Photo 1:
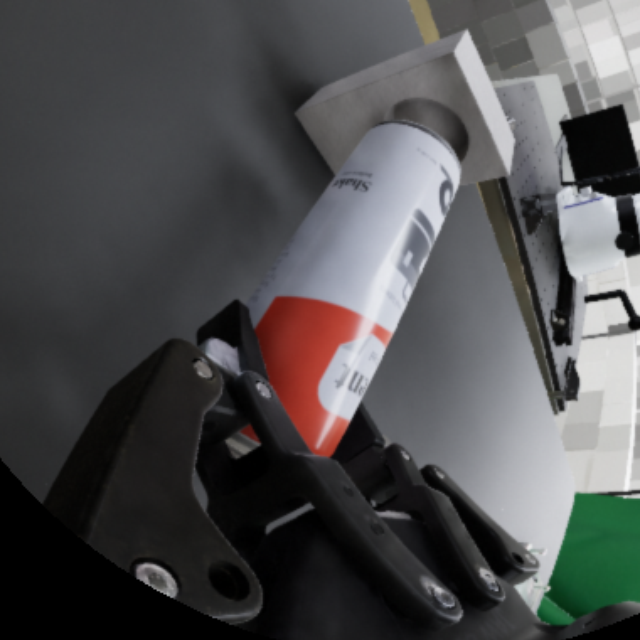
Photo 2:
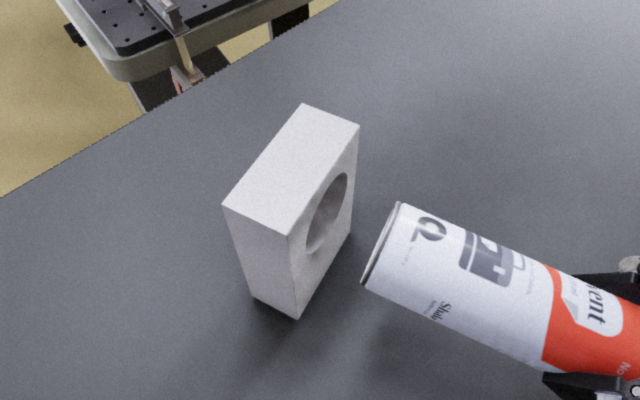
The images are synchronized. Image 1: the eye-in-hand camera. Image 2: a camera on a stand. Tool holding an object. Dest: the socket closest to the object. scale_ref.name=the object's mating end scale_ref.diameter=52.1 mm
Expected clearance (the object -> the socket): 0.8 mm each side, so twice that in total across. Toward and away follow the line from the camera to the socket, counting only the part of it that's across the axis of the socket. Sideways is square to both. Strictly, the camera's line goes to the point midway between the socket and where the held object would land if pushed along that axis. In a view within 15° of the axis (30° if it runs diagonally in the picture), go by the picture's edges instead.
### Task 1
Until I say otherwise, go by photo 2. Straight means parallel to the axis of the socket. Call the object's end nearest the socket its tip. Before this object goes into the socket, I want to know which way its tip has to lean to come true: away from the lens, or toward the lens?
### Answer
Away from the lens
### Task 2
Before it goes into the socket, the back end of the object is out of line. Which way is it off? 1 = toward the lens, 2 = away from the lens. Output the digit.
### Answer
2
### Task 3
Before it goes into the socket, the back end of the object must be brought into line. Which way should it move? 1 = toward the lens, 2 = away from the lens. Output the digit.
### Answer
1
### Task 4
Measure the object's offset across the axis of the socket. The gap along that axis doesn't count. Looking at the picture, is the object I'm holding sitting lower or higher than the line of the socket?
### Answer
lower
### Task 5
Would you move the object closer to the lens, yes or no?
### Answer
No
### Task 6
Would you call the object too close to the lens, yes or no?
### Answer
Yes
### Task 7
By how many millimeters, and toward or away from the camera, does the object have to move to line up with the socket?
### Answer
12.0 mm away from the camera.
